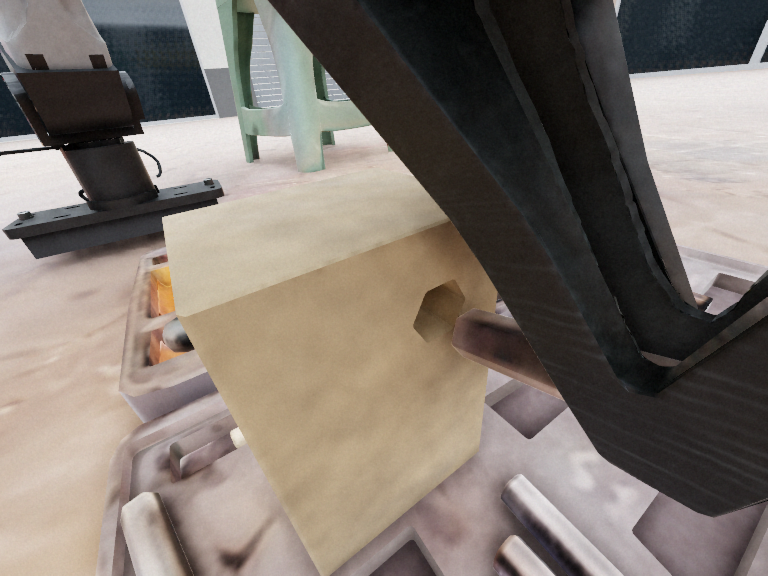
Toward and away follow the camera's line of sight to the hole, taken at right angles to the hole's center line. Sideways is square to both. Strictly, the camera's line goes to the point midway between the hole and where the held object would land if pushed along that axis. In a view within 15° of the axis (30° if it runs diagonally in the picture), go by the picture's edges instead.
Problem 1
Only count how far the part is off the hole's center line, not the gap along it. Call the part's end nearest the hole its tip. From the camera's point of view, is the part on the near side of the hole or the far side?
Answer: The far side.
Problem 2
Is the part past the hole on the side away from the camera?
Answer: Yes
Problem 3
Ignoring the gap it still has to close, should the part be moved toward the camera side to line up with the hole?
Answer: Yes
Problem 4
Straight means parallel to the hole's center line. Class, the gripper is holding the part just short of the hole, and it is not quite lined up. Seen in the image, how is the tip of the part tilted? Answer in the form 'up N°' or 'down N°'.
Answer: down 12°
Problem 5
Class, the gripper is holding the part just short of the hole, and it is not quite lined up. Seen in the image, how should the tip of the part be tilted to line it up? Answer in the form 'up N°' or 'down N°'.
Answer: up 12°
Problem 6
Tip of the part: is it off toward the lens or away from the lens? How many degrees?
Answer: Away from the lens, 9°
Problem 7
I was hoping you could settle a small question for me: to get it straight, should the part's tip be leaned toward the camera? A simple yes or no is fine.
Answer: Yes
